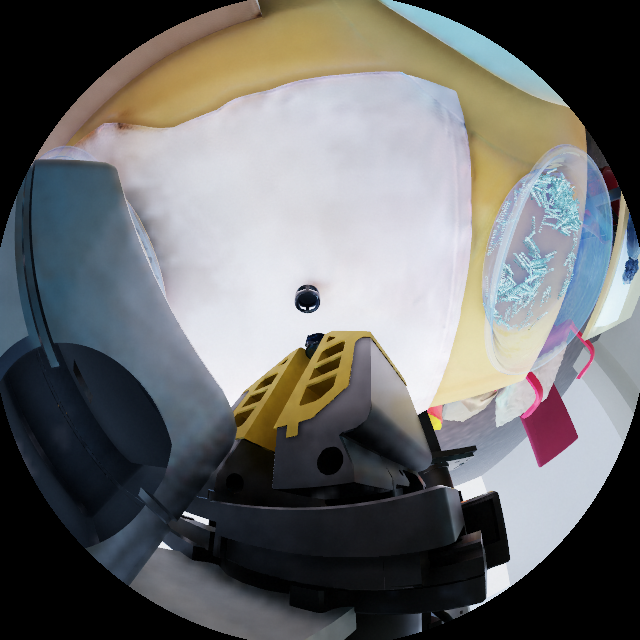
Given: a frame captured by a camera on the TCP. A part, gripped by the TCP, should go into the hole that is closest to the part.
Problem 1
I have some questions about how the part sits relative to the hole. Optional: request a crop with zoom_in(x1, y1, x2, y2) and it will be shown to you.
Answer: zoom_in(270, 280, 370, 380)
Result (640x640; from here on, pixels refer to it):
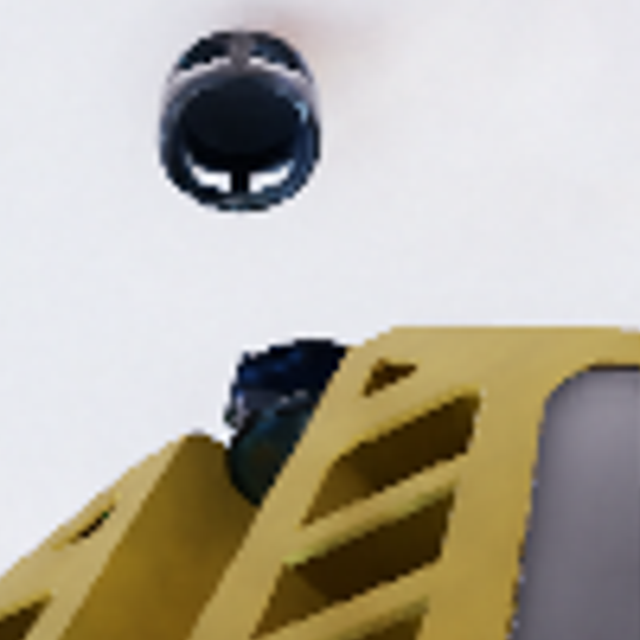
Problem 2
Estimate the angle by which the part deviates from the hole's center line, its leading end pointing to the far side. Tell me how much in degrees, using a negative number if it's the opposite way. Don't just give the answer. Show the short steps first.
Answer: Leading end at [312, 398]
10 mm back along its center line: [311, 493]
If it were straight, that would be at [315, 484]
The difference has a component of 9.1 px to the far side
At about 9.93 px/mm, that's 9.1 / 9.93 = 0.9 mm
Its rear end leans asin(0.9 / 10) = 5° that way, so its leading end points to the near side
Answer: -5
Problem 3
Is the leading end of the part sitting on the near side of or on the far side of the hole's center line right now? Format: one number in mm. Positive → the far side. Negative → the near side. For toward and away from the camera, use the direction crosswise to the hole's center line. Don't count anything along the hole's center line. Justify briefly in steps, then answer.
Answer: Leading end at [312, 398], hole at [239, 146]
Gap along the axis ≈ 34.0 mm
Pushed straight in, it lands at [305, 177]
Its miss has a component of 31.1 px to the far side
Scale that way ≈ 8.89 px/mm
Offset = 31.1 / 8.89 = 3.5 mm
Answer: 3.5
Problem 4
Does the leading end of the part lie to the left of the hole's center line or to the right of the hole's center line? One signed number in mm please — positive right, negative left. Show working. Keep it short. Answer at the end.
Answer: Leading end at [312, 398], hole at [239, 146]
Gap along the axis ≈ 34.0 mm
Pushed straight in, it lands at [305, 177]
Its miss has a component of 66.4 px right
Scale that way ≈ 10.27 px/mm
Offset = 66.4 / 10.27 = 6.5 mm
Answer: 6.5
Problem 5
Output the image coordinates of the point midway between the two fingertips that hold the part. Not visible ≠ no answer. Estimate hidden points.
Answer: [314, 418]
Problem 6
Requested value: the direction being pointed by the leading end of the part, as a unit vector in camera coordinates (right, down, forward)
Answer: [0.00, -0.63, 0.78]
